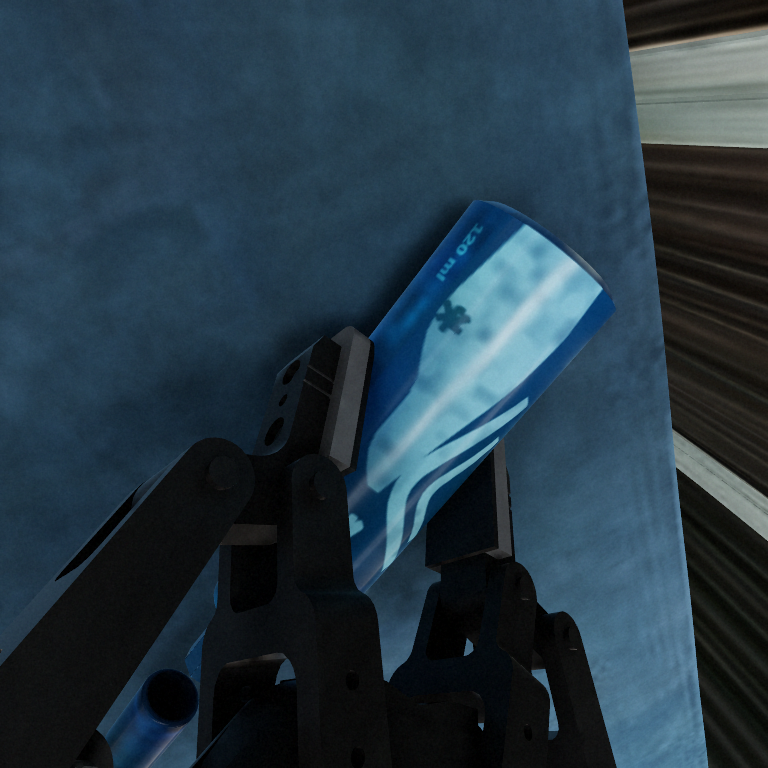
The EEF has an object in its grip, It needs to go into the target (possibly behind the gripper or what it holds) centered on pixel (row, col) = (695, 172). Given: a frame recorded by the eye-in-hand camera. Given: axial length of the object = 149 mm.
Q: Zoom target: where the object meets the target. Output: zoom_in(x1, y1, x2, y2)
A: zoom_in(90, 610, 220, 740)
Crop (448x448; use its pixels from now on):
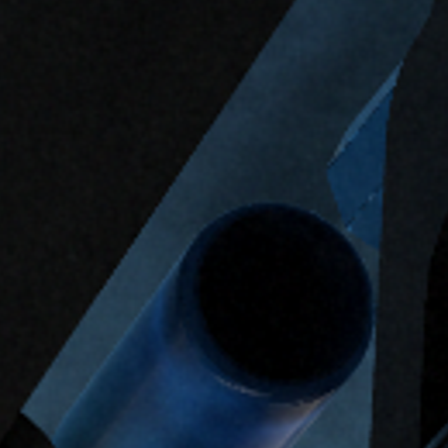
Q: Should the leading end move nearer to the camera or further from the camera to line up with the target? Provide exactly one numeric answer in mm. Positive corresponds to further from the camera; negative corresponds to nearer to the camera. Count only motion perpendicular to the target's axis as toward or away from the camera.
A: -1.8
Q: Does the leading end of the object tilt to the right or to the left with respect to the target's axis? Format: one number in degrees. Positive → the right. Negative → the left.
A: -1
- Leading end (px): (400, 188)
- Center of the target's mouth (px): (283, 292)
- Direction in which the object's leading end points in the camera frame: [-0.61, 0.77, 0.20]
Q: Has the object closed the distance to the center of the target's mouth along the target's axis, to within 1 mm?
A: No
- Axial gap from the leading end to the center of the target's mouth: 14.0 mm
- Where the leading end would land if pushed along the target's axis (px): (315, 295)
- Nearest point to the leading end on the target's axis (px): (369, 184)
